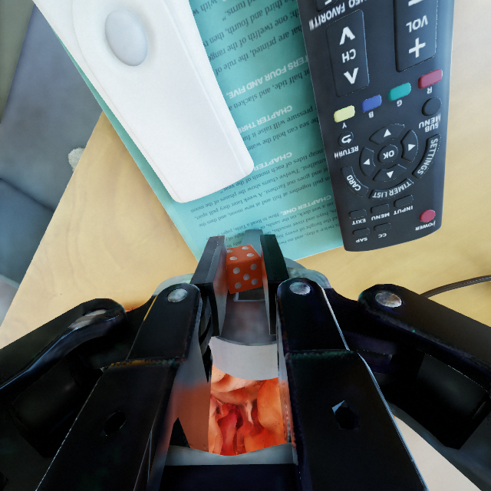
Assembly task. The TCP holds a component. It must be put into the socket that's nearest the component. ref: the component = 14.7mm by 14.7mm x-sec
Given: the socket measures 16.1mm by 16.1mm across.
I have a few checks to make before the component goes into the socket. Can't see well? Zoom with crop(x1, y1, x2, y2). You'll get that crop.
crop(190, 240, 290, 340)
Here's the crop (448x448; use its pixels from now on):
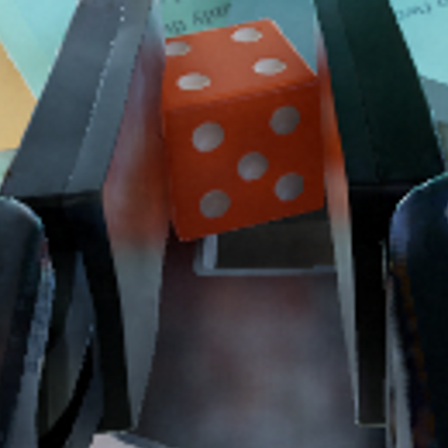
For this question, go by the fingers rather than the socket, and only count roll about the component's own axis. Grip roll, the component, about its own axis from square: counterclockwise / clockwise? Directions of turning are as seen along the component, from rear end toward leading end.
Counterclockwise
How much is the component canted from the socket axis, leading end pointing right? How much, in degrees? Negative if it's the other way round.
+1
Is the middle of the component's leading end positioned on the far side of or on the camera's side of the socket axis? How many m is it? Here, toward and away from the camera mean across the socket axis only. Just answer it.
Far side, 0.003 m
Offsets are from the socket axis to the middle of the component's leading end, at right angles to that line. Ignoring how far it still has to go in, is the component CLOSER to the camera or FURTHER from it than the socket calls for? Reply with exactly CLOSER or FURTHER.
FURTHER
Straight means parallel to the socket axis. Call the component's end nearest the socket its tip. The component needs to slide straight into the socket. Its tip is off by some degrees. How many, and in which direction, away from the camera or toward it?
5 degrees, toward the camera.
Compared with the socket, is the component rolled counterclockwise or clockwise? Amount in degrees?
Counterclockwise, 19°
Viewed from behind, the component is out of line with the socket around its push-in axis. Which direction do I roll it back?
Clockwise
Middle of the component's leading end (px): [234, 187]
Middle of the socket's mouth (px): [288, 209]
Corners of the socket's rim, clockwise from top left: [212, 161], [363, 157], [376, 265], [202, 269]
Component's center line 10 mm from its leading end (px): [226, 101]
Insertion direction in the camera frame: [0.06, 0.86, 0.50]
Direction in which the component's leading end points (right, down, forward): [0.07, 0.90, 0.42]
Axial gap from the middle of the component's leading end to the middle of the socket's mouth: 0.001 m
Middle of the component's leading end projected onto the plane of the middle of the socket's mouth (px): [234, 194]
